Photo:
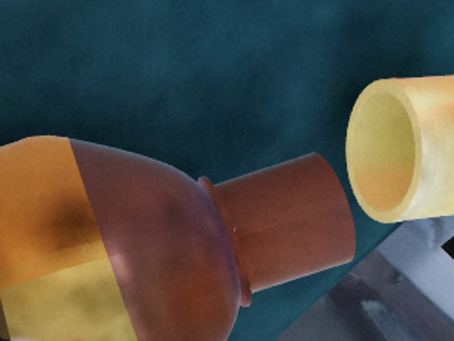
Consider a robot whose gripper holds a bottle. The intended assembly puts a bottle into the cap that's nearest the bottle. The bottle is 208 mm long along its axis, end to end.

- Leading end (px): (329, 207)
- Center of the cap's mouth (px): (380, 152)
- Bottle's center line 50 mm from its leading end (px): (111, 280)
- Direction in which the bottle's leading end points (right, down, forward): [0.95, -0.32, -0.05]
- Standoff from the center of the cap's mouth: 13.0 mm
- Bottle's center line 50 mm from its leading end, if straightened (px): (103, 229)
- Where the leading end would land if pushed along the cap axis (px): (386, 201)
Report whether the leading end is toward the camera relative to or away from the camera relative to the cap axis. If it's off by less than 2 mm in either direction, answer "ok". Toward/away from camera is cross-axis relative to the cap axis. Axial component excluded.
ok
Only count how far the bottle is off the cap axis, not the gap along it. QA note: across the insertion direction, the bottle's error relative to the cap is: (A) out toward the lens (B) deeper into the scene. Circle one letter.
A
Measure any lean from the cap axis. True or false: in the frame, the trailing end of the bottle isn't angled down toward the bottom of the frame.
False
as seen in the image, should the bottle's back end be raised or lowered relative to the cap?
it should be raised.
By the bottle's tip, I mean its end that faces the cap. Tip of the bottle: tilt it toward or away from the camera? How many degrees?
Away, 8°
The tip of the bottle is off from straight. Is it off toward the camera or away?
toward
